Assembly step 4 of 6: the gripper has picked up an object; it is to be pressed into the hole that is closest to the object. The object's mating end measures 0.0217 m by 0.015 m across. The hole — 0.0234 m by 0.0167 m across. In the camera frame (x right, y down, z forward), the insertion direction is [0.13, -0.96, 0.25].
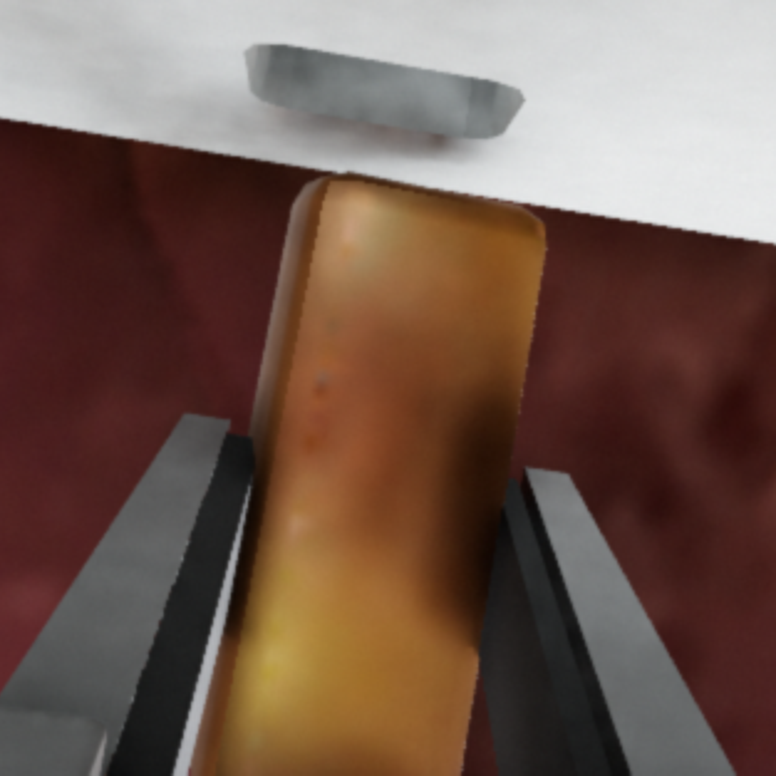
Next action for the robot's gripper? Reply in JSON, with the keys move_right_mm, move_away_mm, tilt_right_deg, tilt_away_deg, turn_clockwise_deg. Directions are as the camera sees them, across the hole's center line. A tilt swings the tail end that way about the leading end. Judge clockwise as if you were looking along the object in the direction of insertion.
{"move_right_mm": -4.9, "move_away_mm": -6.0, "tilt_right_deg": 2, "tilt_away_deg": -8, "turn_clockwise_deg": -11}
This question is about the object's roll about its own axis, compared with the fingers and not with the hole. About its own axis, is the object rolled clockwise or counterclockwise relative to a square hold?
Clockwise
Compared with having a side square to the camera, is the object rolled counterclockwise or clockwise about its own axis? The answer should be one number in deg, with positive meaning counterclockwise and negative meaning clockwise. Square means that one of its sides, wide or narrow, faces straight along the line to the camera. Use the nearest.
-15
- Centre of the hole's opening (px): (382, 95)
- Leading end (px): (423, 192)
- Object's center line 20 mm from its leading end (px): (384, 413)
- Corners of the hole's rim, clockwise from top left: (241, 36), (534, 87), (496, 143), (251, 102)
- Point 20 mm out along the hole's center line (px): (346, 325)
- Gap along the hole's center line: 6 mm
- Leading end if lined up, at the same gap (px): (371, 167)
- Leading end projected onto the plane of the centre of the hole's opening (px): (433, 124)
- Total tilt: 8°
